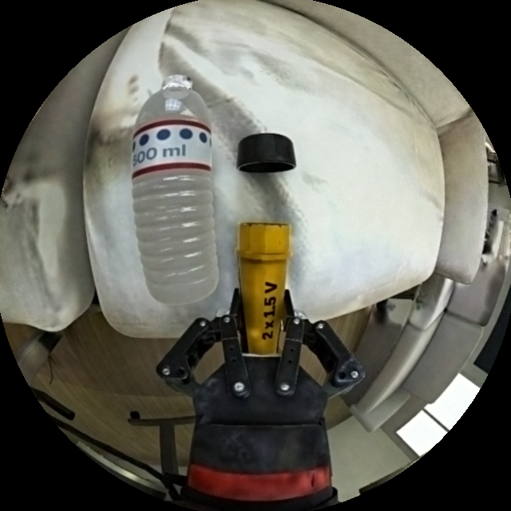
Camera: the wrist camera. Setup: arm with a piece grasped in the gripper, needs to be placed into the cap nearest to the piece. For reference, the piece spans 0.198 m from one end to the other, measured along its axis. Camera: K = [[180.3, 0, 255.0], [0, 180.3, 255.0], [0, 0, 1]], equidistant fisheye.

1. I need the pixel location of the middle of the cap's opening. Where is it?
(266, 168)
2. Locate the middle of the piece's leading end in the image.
(264, 223)
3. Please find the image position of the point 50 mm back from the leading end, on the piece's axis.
(262, 279)
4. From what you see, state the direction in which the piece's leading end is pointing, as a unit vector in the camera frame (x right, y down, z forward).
[0.03, -0.98, -0.21]
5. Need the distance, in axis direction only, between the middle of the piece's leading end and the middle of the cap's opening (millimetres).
49 mm
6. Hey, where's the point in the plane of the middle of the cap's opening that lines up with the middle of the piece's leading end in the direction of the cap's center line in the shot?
(262, 167)
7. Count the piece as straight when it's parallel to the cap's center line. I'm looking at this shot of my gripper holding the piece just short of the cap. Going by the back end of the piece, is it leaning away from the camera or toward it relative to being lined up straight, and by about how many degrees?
Toward the camera, 4°
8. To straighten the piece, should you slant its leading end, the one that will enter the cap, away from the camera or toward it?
toward
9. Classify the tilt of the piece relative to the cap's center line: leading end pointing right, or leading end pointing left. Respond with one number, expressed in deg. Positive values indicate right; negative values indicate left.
4
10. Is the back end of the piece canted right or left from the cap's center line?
left
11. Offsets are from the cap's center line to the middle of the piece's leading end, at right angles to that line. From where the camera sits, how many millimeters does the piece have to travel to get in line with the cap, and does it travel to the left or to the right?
4 mm, to the right
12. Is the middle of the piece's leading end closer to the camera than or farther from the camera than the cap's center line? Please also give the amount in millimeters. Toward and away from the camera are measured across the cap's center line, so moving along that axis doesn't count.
Can't tell exactly from this view: probably between 18 mm closer and 0 mm. I'd look again from closer, or from another side.
